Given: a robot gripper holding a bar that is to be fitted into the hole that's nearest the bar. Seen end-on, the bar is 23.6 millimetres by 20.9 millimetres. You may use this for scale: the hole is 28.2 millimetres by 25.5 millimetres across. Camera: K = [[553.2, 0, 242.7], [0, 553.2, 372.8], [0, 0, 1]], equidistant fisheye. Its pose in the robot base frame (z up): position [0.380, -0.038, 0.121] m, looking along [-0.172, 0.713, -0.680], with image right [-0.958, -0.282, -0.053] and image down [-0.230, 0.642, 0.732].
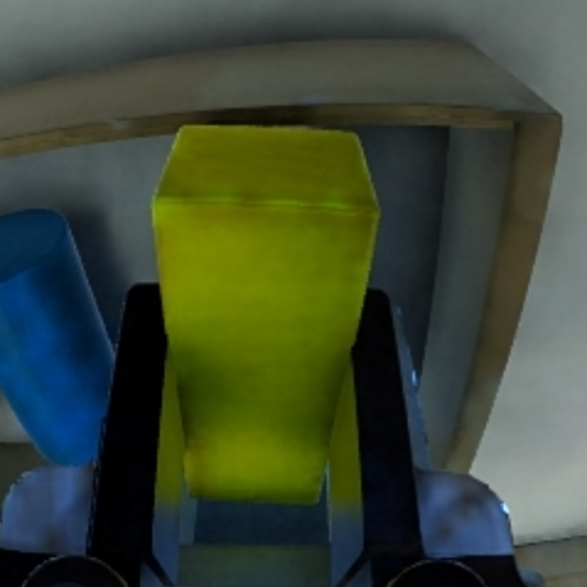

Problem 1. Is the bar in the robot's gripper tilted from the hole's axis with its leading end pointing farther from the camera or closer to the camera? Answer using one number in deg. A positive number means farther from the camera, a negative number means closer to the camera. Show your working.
If it were straight, the bar would be seen about 35° from end-on
It's seen about 34° from end-on
Its tail end leans 35 - 34 = 1° closer to the camera, so its leading end points farther from the camera
Final answer: 1
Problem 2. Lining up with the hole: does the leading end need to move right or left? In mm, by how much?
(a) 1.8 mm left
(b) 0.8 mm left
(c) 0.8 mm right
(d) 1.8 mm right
b
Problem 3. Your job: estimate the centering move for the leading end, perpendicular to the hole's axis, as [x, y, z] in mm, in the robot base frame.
[-0.1, 0.0, 5.2]
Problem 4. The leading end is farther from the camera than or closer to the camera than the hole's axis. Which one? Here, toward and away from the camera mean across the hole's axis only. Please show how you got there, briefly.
Leading end at (254, 456), hole at (255, 483)
Gap along the axis ≈ 1.5 mm
Pushed straight in, it lands at (255, 460)
Its miss has a component of 22.4 px farther from the camera
Scale that way ≈ 4.39 px/mm
Offset = 22.4 / 4.39 = 5.1 mm
Final answer: farther
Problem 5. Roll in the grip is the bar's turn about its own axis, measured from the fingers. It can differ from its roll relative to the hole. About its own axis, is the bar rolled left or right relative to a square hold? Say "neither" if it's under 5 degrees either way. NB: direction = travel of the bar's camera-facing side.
neither
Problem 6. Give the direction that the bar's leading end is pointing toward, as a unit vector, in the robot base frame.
[-0.27, 0.96, -0.01]
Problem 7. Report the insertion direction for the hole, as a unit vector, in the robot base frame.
[-0.38, 0.93, 0.00]
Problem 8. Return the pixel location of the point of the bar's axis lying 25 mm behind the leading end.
(259, 367)
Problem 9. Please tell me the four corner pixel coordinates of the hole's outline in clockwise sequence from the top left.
(188, 430), (327, 427), (333, 544), (173, 544)
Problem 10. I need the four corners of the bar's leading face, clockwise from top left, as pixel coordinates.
(198, 410), (315, 416), (317, 507), (187, 500)
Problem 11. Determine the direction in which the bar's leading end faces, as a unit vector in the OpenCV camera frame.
[-0.01, 0.67, 0.74]
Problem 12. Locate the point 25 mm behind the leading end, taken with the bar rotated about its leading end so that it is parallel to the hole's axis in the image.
(241, 365)
